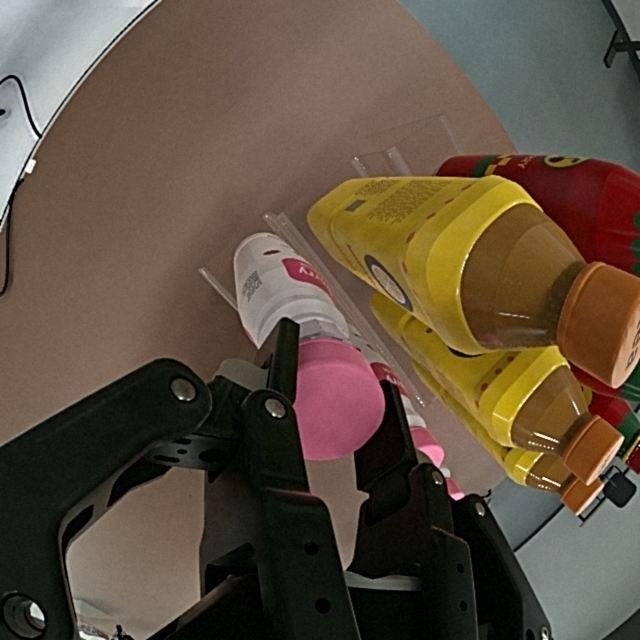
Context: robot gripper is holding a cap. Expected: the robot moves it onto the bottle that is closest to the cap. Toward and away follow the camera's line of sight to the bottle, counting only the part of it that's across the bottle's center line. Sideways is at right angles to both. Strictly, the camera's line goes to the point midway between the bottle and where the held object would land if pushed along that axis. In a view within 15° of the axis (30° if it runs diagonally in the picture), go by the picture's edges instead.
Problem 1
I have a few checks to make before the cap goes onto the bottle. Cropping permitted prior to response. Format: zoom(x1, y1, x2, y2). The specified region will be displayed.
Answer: zoom(200, 260, 400, 460)
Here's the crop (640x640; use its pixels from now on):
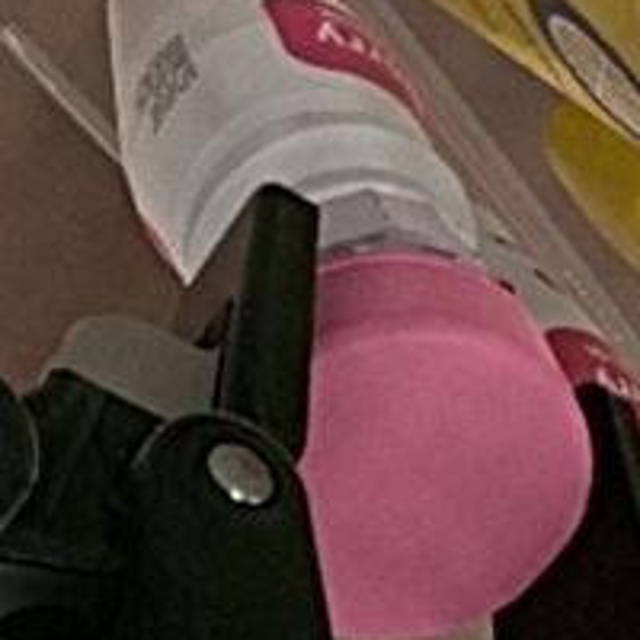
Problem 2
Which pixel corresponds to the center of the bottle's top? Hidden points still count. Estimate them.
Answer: (381, 352)
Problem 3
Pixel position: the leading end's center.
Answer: (381, 406)
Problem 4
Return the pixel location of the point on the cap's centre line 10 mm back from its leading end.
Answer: (392, 453)
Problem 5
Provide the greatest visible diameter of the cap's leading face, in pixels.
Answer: 346
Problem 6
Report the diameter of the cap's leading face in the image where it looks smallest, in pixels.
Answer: 295
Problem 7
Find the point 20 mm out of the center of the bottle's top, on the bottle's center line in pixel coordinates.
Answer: (431, 447)
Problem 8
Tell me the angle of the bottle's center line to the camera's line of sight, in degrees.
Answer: 35.8
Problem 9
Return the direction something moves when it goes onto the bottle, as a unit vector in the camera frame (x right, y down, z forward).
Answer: [-0.28, -0.38, 0.88]
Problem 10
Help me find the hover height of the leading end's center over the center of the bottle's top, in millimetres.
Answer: 11.4
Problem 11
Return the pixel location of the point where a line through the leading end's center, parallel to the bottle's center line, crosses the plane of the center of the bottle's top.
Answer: (355, 354)
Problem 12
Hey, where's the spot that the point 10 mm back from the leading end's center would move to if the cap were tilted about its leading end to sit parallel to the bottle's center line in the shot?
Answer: (407, 458)
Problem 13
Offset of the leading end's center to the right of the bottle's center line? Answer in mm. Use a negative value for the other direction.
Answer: -2.9
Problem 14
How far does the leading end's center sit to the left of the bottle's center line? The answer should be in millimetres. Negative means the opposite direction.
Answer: +2.9
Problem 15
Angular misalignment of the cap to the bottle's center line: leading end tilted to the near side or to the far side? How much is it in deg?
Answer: 8.5° to the far side
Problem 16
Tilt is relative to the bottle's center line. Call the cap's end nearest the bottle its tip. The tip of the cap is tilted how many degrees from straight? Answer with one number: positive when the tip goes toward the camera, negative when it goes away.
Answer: -8.5°
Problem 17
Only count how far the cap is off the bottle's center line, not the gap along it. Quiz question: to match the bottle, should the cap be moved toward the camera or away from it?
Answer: Away from it
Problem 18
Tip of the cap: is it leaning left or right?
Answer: Right.
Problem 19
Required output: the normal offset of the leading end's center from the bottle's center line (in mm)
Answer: 3.2
